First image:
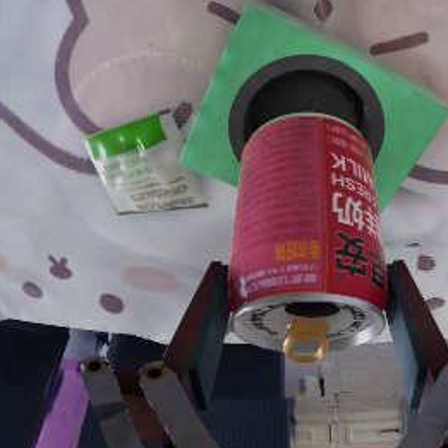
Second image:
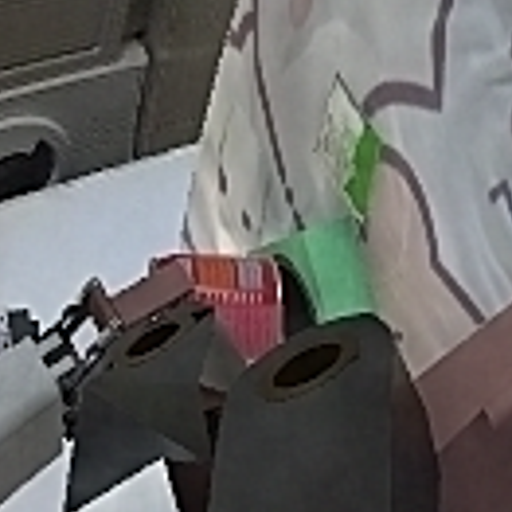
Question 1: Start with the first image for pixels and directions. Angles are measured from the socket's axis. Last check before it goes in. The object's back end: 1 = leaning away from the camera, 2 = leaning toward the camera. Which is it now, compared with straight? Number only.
1

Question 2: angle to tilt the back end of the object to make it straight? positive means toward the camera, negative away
+20°

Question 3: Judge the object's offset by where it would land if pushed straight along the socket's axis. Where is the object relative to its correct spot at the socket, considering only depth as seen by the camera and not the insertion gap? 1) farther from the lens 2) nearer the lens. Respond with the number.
1

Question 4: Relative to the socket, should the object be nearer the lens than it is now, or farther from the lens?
Nearer
